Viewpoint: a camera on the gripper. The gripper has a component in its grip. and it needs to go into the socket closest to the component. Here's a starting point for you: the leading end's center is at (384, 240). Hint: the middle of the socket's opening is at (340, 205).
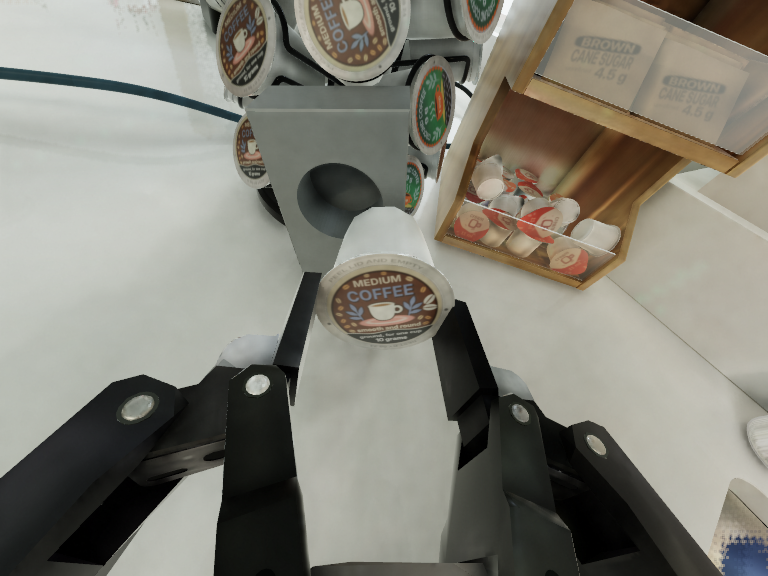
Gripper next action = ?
Tilt the component's tail end 8 degrees farther from the camera, pivoting on its leading end. Move the component 24 mm left and 1 mm closer to the camera. Then guide it straight in.
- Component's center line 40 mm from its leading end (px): (384, 299)
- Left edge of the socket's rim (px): (296, 196)
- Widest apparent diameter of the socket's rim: 89 px
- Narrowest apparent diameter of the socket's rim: 73 px
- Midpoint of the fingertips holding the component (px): (382, 300)
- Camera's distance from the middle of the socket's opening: 14.8 cm
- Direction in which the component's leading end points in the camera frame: [0.00, -0.68, 0.73]
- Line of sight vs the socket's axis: 35 degrees
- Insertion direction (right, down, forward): [0.05, -0.77, 0.64]
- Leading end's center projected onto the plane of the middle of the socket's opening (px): (385, 217)
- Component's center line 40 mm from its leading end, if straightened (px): (378, 307)
